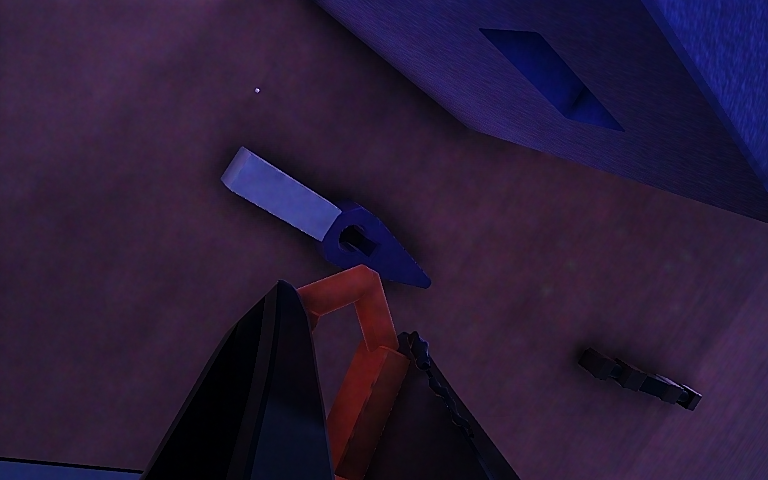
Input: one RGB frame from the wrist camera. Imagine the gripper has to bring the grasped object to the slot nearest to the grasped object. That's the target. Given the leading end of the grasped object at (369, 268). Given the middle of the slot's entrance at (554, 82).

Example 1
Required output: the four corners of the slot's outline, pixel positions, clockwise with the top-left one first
(476, 28), (538, 32), (627, 132), (566, 118)
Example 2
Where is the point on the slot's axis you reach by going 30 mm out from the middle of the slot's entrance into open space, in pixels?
(436, 272)
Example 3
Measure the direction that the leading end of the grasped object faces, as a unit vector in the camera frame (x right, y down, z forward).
[0.39, -0.89, 0.24]
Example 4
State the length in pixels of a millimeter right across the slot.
7.5
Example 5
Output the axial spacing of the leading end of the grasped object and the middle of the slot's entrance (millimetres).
34
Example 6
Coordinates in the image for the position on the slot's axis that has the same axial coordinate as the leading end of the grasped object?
(419, 299)
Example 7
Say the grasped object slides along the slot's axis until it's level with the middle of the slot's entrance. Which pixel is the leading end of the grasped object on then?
(502, 50)
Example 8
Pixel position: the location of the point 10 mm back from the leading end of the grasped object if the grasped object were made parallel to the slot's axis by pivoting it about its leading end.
(332, 329)
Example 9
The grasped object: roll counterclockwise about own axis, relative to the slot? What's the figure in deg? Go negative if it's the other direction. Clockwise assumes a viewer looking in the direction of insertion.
10
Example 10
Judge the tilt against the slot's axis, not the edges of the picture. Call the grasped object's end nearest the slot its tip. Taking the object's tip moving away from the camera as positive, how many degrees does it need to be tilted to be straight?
-18°
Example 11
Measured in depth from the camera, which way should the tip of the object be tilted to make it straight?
Toward the camera
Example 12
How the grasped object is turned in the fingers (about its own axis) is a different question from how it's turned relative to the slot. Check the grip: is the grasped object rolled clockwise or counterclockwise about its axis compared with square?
Counterclockwise
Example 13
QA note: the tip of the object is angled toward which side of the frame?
Left
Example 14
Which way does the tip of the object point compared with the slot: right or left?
Left
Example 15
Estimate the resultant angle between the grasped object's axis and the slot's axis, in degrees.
19
